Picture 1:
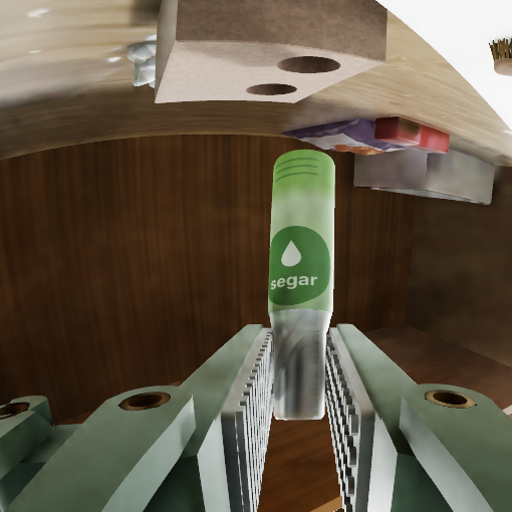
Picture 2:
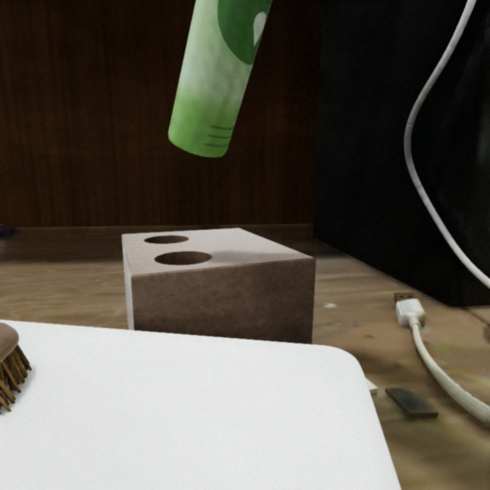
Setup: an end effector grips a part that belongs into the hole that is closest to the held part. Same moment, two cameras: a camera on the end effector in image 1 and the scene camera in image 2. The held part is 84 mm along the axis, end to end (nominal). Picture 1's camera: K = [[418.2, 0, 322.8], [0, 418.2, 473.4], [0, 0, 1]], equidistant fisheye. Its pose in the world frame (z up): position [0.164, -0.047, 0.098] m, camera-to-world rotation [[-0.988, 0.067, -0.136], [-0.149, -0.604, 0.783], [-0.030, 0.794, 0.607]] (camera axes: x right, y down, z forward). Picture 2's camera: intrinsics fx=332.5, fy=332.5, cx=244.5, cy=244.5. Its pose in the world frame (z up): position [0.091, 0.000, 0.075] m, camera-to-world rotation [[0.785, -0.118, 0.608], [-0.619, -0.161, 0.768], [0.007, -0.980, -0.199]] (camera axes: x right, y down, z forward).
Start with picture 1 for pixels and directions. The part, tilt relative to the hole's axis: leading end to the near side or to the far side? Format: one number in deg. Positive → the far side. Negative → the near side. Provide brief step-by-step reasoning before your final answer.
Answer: If it were straight, the part would be seen about 85° from end-on
It's seen about 58° from end-on
Its tail end leans 85 - 58 = 27° to the near side, so its leading end points to the far side
Answer: 27

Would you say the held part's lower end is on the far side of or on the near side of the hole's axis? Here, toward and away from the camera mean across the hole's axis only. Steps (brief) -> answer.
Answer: Picture 1: leading end at (304, 162), hole at (308, 65)
Picture 2: leading end at (196, 147), hole at (183, 257)
Let g be the gap along the axis, d the offset away from picture 1's camera, and s the offset to the right in picture 1
s ≈ -0.4 mm
In picture 1 it looks 33.5 mm out along the axis: 0.95 g + 0.32 d = 33.5
In picture 2 it looks 5.2 mm across the axis (right is positive): -0.56 d - 0.83 s = 5.2
Solving: g = 38.2 mm, d = -8.7 mm
Answer: near side
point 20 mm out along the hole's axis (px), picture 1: (306, 116)
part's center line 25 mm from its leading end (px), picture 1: (303, 229)
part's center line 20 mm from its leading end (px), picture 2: (213, 81)
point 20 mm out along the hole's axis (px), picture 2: (182, 202)
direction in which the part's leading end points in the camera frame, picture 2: [-0.31, 0.81, 0.50]
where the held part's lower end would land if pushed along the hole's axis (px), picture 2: (199, 261)
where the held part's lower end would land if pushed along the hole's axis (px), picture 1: (307, 57)
